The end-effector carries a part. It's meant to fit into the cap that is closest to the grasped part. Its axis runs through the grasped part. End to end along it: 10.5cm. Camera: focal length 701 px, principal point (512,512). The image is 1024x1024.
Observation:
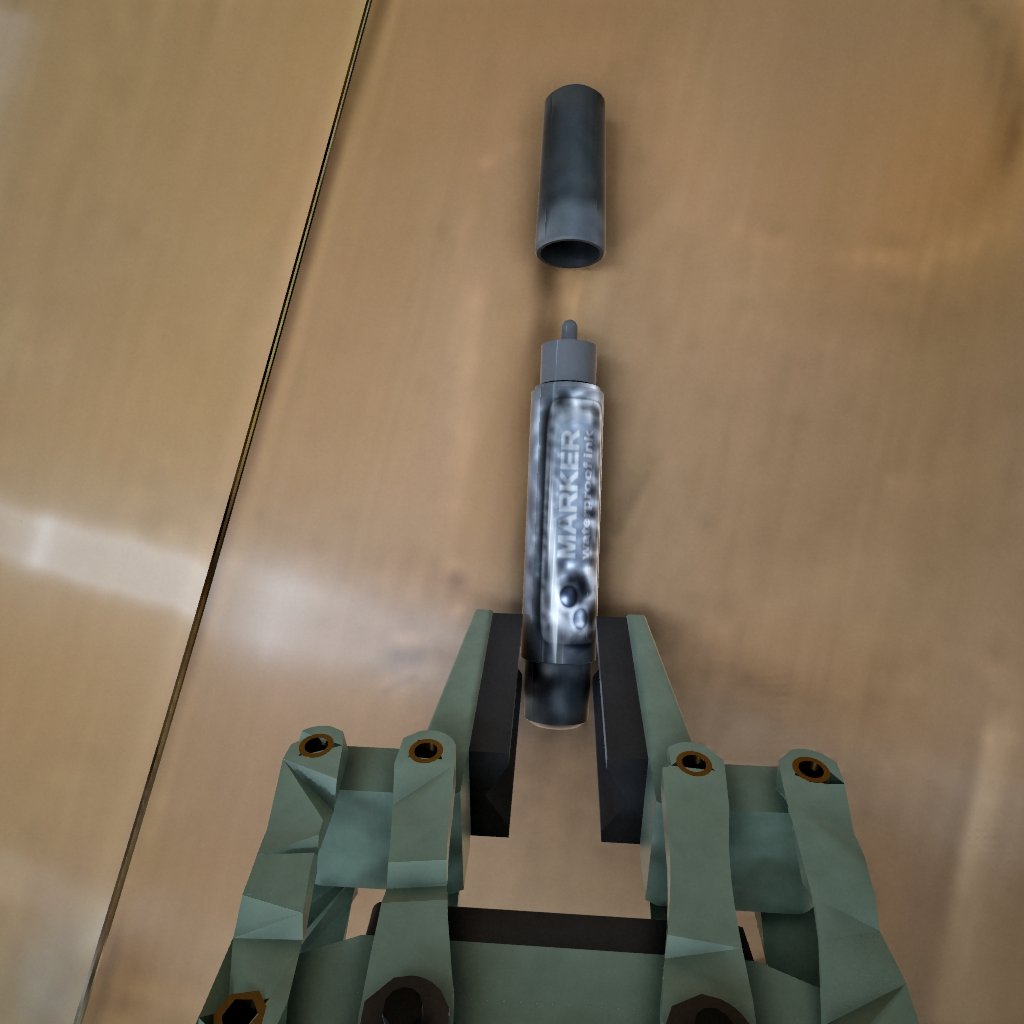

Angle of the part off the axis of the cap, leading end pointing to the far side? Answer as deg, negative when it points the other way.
-2
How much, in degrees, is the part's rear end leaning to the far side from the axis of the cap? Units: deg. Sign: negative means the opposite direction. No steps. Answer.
+2
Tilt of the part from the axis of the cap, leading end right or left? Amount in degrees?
0°
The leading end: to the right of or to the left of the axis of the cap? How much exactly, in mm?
1 mm right
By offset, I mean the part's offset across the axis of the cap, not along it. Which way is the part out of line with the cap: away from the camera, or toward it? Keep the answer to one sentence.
It is out of line toward the camera.
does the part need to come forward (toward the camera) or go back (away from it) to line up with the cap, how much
back, 3 mm
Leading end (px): (570,319)
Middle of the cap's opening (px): (570,254)
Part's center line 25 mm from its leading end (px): (566,413)
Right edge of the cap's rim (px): (600,254)
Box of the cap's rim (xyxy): [540, 240, 599, 266]
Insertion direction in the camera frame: [0.04, -1.00, 0.08]
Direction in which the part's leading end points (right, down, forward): [0.04, -1.00, 0.04]
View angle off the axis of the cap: 65°
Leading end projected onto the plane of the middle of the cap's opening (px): (572,249)
